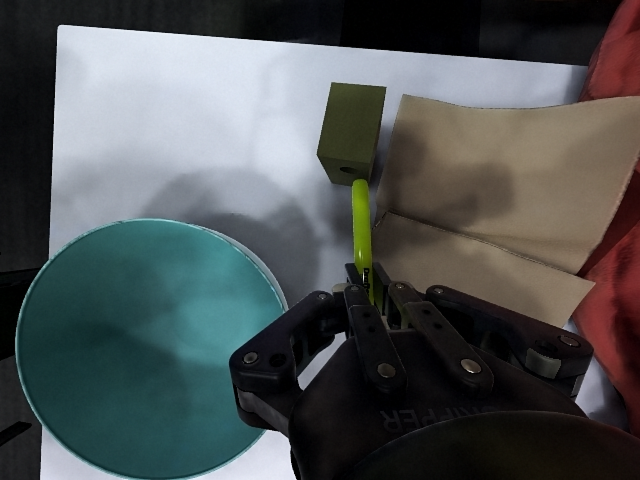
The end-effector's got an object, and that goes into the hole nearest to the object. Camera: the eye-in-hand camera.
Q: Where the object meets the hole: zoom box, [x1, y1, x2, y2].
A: [300, 130, 400, 230]
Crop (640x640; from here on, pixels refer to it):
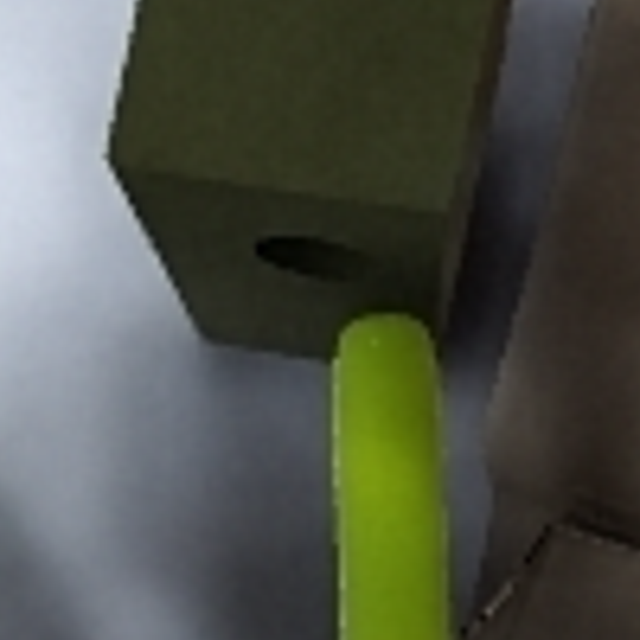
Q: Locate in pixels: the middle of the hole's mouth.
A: [318, 259]
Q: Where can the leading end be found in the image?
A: [382, 321]
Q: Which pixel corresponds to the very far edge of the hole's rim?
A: [315, 278]
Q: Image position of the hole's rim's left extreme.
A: [254, 247]
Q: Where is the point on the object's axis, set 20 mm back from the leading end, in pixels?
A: [390, 502]
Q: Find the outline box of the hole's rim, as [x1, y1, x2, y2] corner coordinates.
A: [254, 236, 382, 281]
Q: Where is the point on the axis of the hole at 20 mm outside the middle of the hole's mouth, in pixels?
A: [278, 443]
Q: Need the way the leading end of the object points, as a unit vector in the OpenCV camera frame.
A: [-0.05, -1.00, 0.00]
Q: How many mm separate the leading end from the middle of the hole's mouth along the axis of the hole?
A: 4 mm
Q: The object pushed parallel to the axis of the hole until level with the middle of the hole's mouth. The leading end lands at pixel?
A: [389, 289]
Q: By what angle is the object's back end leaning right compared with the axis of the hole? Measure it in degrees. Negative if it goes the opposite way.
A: 15
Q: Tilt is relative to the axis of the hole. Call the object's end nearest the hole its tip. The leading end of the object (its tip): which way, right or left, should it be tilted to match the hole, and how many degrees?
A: Right, 15°
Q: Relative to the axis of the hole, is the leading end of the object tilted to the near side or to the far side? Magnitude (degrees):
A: 0°
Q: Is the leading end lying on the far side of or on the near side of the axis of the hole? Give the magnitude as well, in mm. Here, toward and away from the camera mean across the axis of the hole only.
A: Can't tell exactly from this view: somewhere between 4 mm to the far side and 14 mm to the far side. A closer look or another angle would help.
